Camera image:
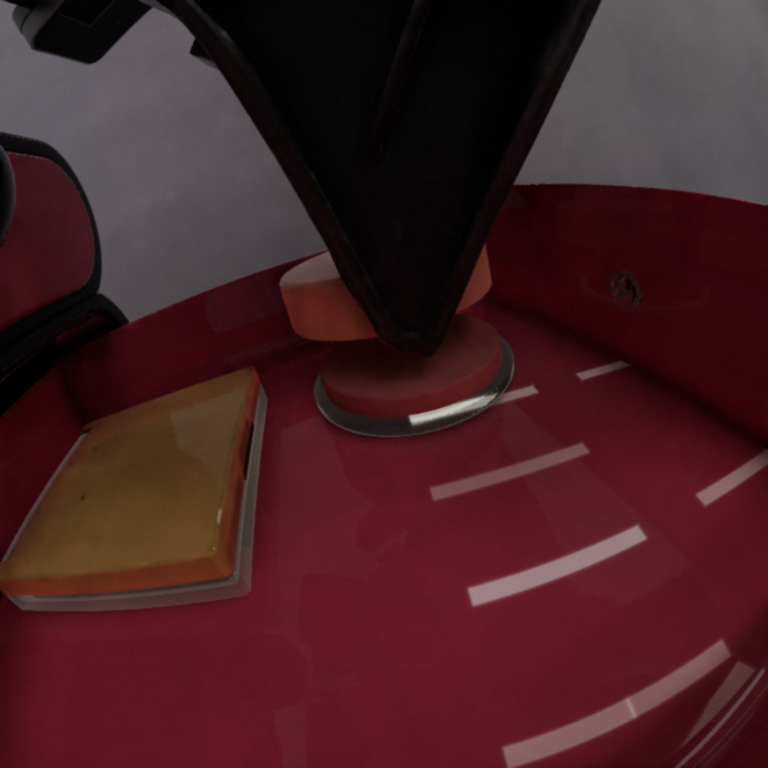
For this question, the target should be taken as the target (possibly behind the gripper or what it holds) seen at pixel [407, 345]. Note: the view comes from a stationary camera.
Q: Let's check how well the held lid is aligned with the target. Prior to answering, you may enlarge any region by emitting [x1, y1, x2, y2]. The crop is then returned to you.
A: [240, 180, 600, 540]
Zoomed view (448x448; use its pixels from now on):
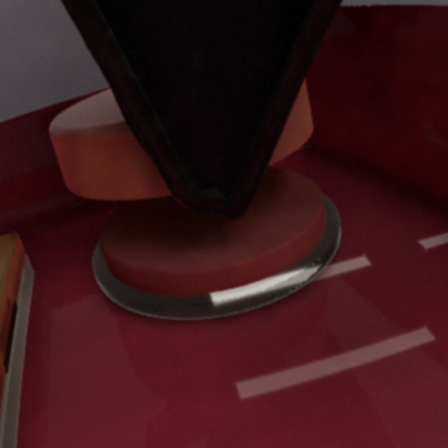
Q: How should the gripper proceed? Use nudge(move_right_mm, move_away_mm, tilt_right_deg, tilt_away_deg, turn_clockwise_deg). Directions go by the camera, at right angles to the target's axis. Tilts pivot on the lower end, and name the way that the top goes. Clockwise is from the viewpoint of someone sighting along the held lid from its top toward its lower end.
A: nudge(1.7, -9.8, 1, 0, 0)
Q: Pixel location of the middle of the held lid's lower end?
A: (186, 144)
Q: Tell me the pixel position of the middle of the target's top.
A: (208, 206)
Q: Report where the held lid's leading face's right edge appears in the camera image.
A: (307, 118)
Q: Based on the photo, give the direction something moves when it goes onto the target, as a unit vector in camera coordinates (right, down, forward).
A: [0.22, 0.85, 0.48]
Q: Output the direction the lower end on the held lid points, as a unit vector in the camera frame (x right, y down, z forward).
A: [0.23, 0.84, 0.49]
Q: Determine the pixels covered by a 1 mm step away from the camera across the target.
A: 1.9
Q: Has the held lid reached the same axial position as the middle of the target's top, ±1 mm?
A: No
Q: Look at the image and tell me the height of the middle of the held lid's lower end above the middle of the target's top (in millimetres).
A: 11.5 mm
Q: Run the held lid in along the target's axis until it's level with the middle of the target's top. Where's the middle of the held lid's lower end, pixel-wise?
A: (197, 191)
